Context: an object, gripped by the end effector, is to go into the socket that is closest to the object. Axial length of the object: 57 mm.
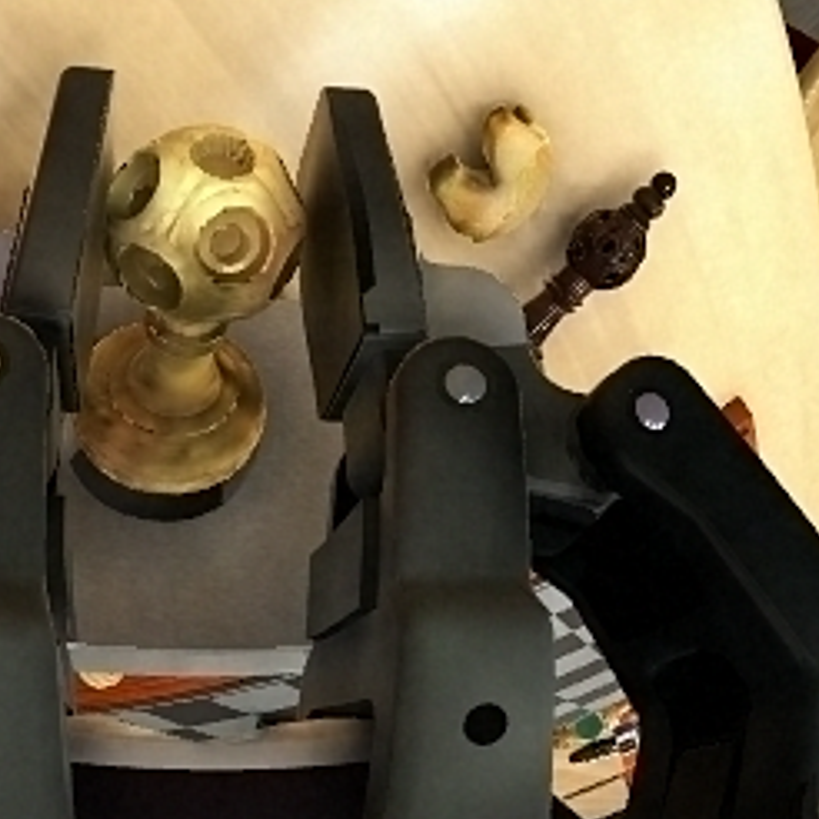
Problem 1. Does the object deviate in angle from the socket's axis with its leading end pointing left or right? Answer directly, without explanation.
right
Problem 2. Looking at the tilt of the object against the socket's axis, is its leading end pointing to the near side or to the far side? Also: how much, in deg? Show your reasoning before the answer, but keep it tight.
Leading end at [166, 417]
50 mm back along its center line: [212, 200]
If it were straight, that would be at [221, 240]
The difference has a component of 38.3 px to the far side
At about 6.13 px/mm, that's 38.3 / 6.13 = 6.2 mm
Its back end leans asin(6.2 / 50) = 7° that way, so its leading end points to the near side
Final answer: near side, 7 degrees
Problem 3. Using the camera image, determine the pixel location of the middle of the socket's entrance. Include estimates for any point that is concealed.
[162, 430]
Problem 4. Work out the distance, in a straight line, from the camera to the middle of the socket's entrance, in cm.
13.7 cm
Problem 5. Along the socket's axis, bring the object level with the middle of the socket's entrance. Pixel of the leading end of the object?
[162, 428]
